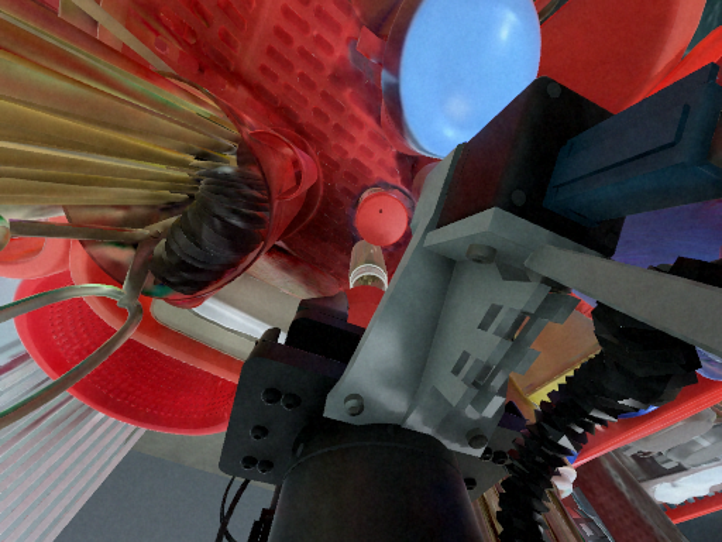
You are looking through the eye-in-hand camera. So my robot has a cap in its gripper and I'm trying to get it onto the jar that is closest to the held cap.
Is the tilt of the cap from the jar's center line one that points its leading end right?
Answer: yes
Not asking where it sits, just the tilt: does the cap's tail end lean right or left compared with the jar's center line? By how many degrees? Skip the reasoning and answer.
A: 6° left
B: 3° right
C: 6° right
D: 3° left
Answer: A
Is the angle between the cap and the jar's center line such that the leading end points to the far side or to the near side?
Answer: near side
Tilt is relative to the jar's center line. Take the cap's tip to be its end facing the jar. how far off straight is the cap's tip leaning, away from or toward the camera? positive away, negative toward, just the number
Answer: -11°
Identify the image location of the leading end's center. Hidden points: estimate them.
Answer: (366, 305)
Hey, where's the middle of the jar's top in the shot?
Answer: (368, 289)
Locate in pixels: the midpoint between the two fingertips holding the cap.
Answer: (367, 306)
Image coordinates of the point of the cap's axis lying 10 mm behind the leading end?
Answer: (365, 315)
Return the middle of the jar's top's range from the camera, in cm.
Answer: 19.6 cm
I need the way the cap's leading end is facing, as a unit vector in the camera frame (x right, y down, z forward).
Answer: [0.10, -0.59, 0.80]
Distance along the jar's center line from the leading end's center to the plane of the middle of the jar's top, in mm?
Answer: Hard to tell from this far: roughly 18 to 39 mm. A closer look would help.
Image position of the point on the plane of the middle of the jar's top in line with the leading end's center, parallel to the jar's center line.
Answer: (366, 289)
